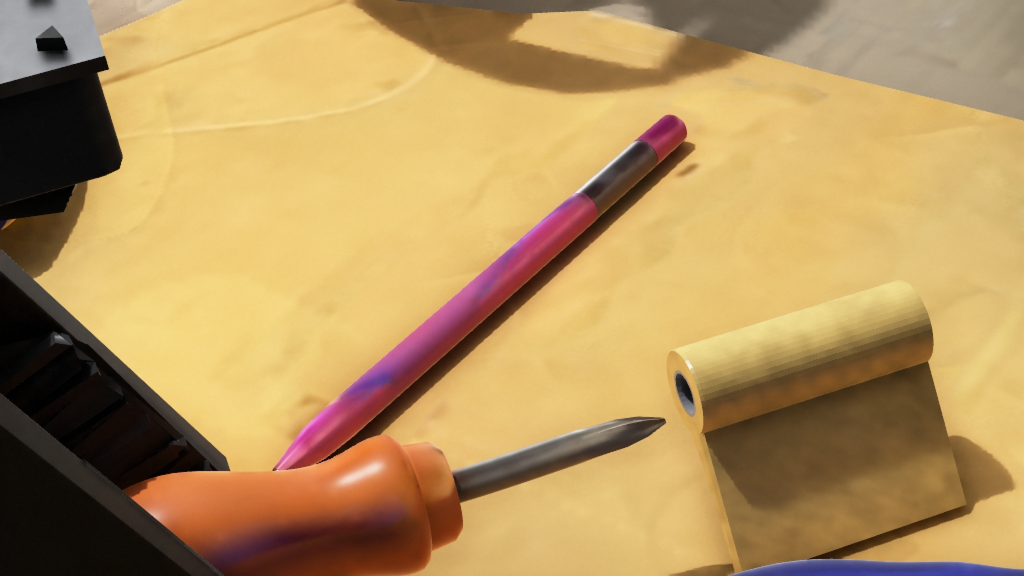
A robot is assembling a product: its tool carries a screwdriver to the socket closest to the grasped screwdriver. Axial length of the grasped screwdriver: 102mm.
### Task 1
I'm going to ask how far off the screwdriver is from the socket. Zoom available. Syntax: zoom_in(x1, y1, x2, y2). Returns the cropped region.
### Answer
zoom_in(520, 300, 760, 540)
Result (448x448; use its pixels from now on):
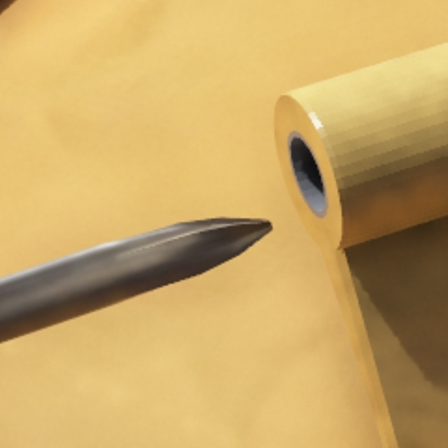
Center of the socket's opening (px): [307, 173]
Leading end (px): [270, 224]
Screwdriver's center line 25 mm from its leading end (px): [18, 301]
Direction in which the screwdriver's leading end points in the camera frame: [0.94, -0.26, 0.23]
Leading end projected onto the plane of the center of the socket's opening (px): [328, 205]
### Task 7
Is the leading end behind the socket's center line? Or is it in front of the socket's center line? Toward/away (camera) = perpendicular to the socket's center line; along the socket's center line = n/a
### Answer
In front
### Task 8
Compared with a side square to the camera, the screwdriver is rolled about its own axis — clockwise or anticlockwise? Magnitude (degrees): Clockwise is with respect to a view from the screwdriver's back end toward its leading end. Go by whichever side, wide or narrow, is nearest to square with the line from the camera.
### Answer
Clockwise, 19°
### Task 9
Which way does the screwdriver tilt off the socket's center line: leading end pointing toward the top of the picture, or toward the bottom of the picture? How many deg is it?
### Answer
Down, 1°
